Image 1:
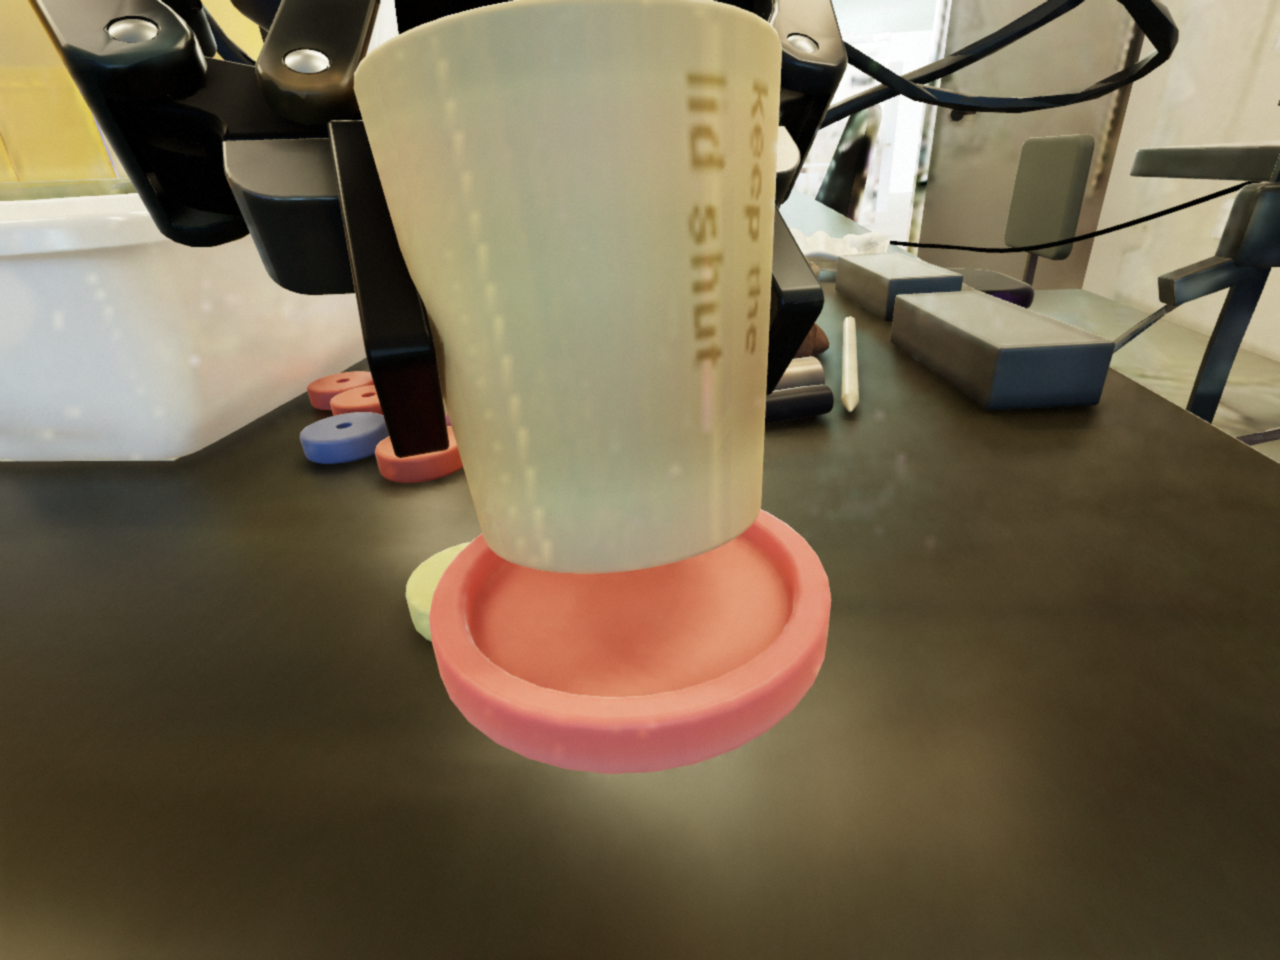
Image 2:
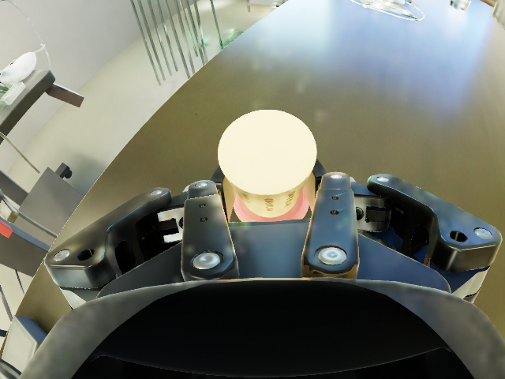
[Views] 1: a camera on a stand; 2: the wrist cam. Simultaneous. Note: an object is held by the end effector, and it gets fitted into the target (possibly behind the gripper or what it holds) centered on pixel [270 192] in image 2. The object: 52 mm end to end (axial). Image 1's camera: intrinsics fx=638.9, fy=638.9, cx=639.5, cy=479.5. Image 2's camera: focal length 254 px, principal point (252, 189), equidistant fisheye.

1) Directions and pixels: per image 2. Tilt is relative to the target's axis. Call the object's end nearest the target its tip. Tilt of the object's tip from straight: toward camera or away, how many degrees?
Away, 8.8°

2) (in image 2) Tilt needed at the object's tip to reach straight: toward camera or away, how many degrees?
Toward, 8.8°

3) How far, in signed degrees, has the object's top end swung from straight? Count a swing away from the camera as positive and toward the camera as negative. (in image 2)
-8.8°

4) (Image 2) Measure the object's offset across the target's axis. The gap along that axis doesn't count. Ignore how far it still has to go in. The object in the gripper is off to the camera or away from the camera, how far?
To the camera, 2.5 mm.

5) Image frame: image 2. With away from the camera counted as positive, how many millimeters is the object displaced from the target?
-2.5 mm
